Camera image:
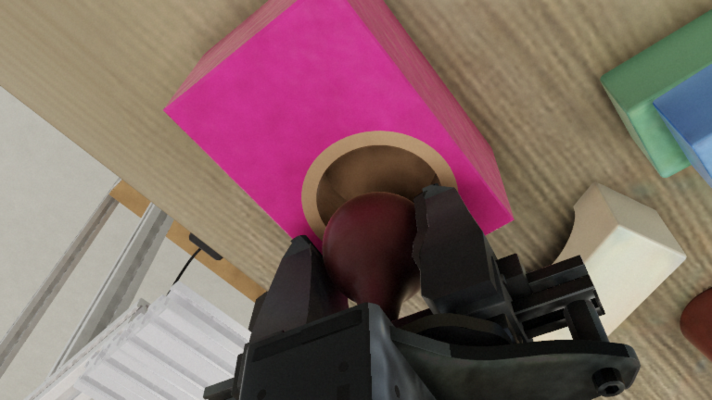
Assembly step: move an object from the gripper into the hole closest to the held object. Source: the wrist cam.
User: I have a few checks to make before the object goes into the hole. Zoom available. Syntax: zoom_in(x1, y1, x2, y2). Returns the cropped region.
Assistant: zoom_in(260, 90, 550, 380)
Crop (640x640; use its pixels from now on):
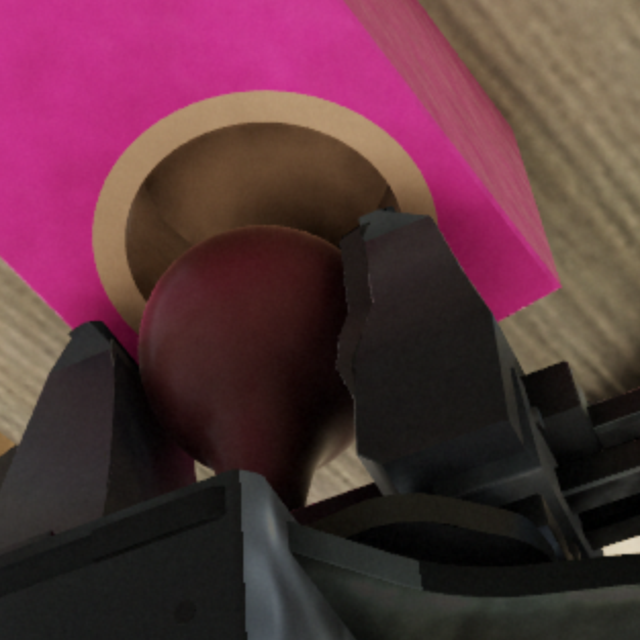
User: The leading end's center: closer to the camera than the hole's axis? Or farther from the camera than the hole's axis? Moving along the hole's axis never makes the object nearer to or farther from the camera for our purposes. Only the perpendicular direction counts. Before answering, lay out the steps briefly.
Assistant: Leading end at (263, 311), hole at (264, 246)
Gap along the axis ≈ 2.9 mm
Pushed straight in, it lands at (264, 299)
Its miss has a component of 52.9 px farther from the camera
Scale that way ≈ 6.07 px/mm
Offset = 52.9 / 6.07 = 8.7 mm
Final answer: Farther
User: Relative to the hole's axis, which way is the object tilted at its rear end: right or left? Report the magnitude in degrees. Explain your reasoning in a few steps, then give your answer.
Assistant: Leading end at (263, 311)
30 mm back along its center line: (264, 457)
If it were straight, that would be at (261, 459)
The difference has a component of 2.6 px right
At about 8.49 px/mm, that's 2.6 / 8.49 = 0.3 mm
Its rear end leans asin(0.3 / 30) = 1° that way, so its leading end points left
Final answer: Right, 1°
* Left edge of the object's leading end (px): (156, 310)
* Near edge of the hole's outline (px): (266, 121)
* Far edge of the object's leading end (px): (262, 396)
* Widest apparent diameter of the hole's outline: 280 px
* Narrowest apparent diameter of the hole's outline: 234 px
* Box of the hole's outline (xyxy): [126, 122, 405, 357]
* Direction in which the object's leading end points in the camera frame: [0.03, -0.53, 0.85]
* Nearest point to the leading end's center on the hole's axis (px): (264, 258)
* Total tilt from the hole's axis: 1°
